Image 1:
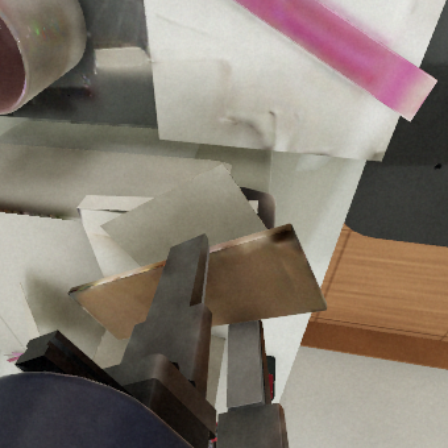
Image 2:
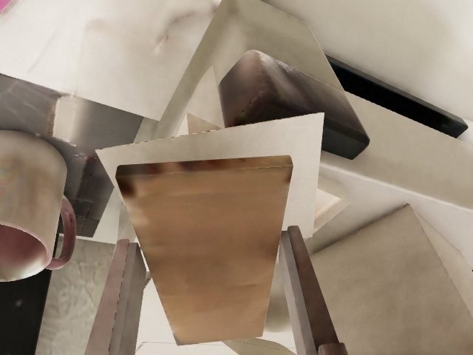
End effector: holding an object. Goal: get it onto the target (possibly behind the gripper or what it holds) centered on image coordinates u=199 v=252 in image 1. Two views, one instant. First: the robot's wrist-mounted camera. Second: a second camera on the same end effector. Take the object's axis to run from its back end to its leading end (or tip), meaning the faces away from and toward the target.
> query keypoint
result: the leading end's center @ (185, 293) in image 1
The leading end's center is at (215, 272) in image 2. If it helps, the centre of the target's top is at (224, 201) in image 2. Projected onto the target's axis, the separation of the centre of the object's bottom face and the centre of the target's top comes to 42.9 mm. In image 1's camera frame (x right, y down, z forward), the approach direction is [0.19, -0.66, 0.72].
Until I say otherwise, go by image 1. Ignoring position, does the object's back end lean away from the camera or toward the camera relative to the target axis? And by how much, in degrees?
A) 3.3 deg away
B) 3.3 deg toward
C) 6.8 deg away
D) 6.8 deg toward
B
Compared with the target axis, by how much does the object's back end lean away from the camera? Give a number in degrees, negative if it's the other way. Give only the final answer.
-3.3
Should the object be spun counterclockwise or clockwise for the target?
Counterclockwise
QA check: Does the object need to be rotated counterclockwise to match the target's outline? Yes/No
Yes
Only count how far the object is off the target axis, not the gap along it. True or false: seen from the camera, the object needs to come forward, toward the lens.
False
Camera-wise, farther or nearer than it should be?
Nearer
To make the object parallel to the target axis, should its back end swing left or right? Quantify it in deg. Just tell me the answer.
1.3 deg right
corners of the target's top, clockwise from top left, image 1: (99, 226), (222, 162), (301, 280), (184, 310)
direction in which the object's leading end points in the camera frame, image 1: [0.20, -0.61, 0.76]
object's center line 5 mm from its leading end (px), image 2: (216, 282)
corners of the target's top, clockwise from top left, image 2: (94, 150), (325, 111), (313, 237), (155, 264)
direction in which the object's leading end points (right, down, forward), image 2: [-0.07, -0.73, 0.68]
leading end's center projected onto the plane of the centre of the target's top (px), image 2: (207, 197)
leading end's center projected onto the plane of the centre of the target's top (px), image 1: (200, 242)
